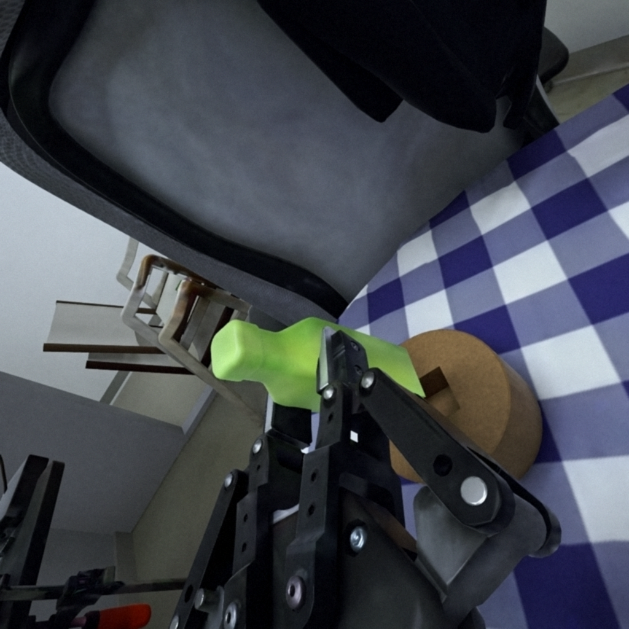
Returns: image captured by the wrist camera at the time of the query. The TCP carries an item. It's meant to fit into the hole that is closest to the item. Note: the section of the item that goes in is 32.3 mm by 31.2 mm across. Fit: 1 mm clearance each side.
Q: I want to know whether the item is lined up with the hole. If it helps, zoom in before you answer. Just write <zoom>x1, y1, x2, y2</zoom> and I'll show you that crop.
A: <zoom>220, 270, 490, 540</zoom>
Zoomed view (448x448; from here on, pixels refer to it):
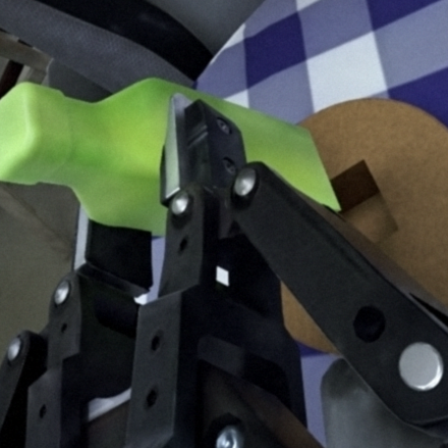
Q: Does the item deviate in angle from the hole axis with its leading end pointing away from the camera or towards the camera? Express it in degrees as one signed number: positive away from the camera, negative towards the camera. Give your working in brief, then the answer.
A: Leading end at (291, 188)
50 mm back along its center line: (201, 170)
If it were straight, that would be at (200, 134)
The difference has a component of 15.3 px towards the camera
At about 2.15 px/mm, that's 15.3 / 2.15 = 7.1 mm
Its tail end leans asin(7.1 / 50) = 8° that way, so its leading end points away from the camera
Answer: 8
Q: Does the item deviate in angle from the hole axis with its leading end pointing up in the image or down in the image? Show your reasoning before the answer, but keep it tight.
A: Leading end at (291, 188)
50 mm back along its center line: (201, 170)
If it were straight, that would be at (200, 134)
The difference has a component of 30.4 px down in the image
At about 3.22 px/mm, that's 30.4 / 3.22 = 9.4 mm
Its tail end leans asin(9.4 / 50) = 11° that way, so its leading end points up in the image
Answer: up
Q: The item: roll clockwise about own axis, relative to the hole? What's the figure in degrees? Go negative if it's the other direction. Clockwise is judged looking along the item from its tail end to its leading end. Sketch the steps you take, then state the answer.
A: Across its leading end, its midline runs from (277, 151) to (306, 228)
Matched to the hole, that would run from (274, 153) to (310, 225)
So it's rolled about 7° clockwise
Answer: 7
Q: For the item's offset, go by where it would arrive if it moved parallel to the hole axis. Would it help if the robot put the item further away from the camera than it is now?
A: Yes
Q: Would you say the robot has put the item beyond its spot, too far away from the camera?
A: No
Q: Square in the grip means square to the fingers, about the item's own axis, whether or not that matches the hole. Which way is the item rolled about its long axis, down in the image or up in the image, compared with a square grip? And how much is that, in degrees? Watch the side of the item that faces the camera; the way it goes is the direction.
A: down, 6 deg
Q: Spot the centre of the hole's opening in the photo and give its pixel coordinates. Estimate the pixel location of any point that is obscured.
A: (343, 214)
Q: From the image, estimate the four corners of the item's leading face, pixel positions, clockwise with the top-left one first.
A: (246, 169), (311, 132), (343, 210), (271, 244)
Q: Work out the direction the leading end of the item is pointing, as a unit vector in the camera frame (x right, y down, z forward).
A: [0.70, 0.24, 0.67]
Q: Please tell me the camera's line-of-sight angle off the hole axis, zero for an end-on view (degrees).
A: 35 deg
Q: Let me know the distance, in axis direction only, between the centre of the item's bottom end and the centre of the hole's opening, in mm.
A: 36.0 mm
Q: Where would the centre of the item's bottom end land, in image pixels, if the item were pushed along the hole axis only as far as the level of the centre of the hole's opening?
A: (343, 219)
